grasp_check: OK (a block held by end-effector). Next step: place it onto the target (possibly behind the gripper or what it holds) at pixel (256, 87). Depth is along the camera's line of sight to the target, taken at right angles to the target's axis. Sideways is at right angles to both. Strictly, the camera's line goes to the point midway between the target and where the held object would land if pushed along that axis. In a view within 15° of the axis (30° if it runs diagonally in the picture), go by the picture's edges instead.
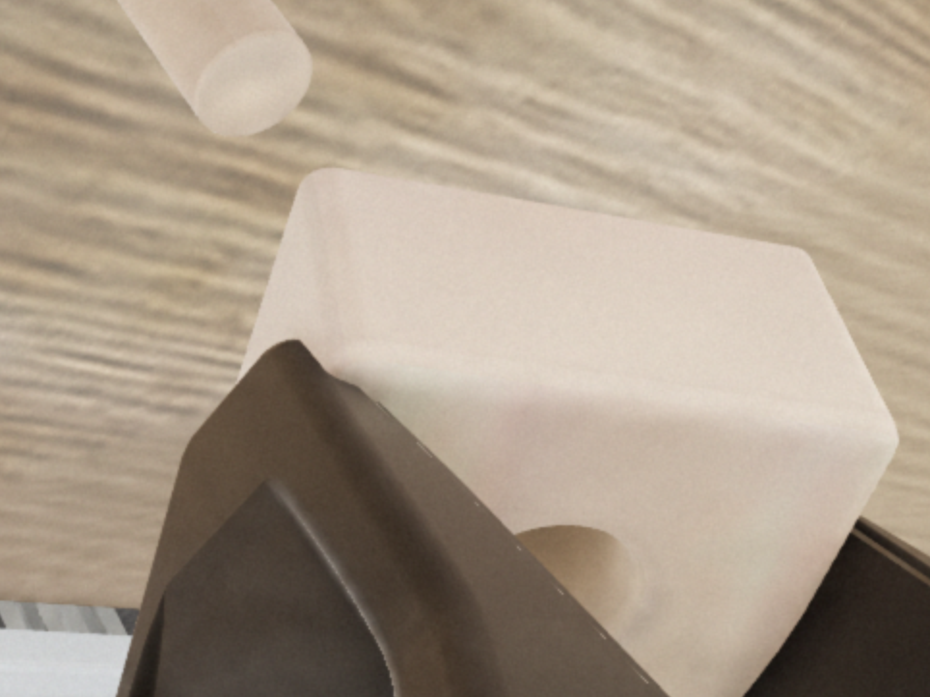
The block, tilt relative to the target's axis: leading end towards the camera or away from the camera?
Away

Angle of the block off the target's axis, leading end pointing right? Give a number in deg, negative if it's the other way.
14

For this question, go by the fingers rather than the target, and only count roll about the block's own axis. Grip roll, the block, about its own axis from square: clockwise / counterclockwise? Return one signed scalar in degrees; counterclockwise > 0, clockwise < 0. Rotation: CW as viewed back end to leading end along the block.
10

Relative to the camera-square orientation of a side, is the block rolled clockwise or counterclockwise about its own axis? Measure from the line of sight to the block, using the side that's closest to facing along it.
Clockwise

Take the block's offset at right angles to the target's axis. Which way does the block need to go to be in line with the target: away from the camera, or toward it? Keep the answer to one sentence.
It needs to go toward the camera.

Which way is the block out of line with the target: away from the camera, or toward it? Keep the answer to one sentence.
It is out of line away from the camera.

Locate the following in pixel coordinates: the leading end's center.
(490, 405)

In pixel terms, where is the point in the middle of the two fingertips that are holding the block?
(501, 461)

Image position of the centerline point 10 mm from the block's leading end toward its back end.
(523, 527)

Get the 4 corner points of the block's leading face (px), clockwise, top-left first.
(306, 158), (819, 249), (639, 604), (177, 553)

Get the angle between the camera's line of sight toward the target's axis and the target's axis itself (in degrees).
46 degrees

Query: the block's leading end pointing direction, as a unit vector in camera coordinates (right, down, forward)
[-0.16, -0.58, 0.80]

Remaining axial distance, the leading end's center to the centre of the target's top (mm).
30.5 mm

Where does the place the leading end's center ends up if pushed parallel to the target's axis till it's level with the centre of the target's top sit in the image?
(263, 92)

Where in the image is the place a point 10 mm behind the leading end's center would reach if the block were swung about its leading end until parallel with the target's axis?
(581, 531)
